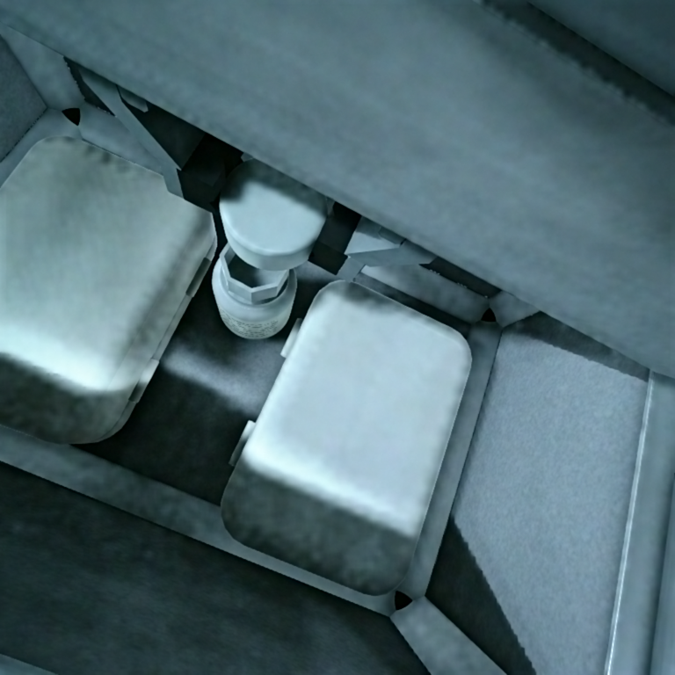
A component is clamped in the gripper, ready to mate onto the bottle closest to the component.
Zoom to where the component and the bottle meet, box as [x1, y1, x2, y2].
[170, 160, 350, 340]
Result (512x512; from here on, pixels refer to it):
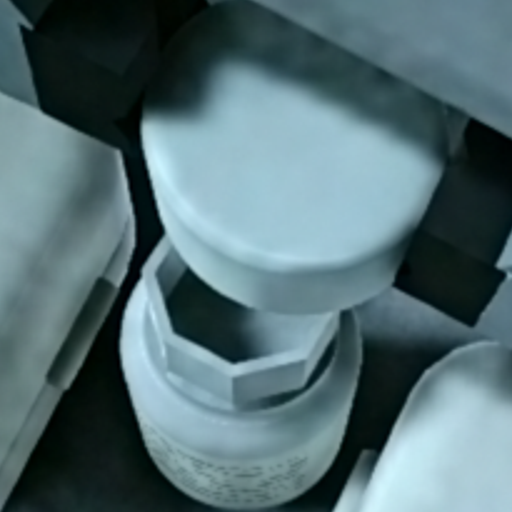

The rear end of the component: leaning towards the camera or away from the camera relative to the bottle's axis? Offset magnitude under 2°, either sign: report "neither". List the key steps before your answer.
If it were straight, the component would be seen about 30° from end-on
It's seen about 24° from end-on
Its rear end leans 30 - 24 = 6° towards the camera, so its bottom points away from the camera
So: towards

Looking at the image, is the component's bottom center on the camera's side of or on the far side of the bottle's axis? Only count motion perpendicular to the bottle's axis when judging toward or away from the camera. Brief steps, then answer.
Bottom at [296, 186], bottle at [243, 284]
Gap along the axis ≈ 19.6 mm
Pushed straight on, it lands at [290, 266]
Its miss has a component of 21.4 px away from the camera
Scale that way ≈ 7.37 px/mm
Offset = 21.4 / 7.37 = 2.9 mm
So: far side

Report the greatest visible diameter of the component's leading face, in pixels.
278 px

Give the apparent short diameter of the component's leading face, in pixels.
253 px

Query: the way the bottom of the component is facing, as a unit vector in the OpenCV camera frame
[-0.18, 0.15, 0.97]

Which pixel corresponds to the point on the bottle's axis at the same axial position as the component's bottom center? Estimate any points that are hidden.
[242, 205]

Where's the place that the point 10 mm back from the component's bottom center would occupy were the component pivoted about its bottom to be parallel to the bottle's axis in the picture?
[300, 134]

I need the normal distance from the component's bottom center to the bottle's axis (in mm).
6.4 mm
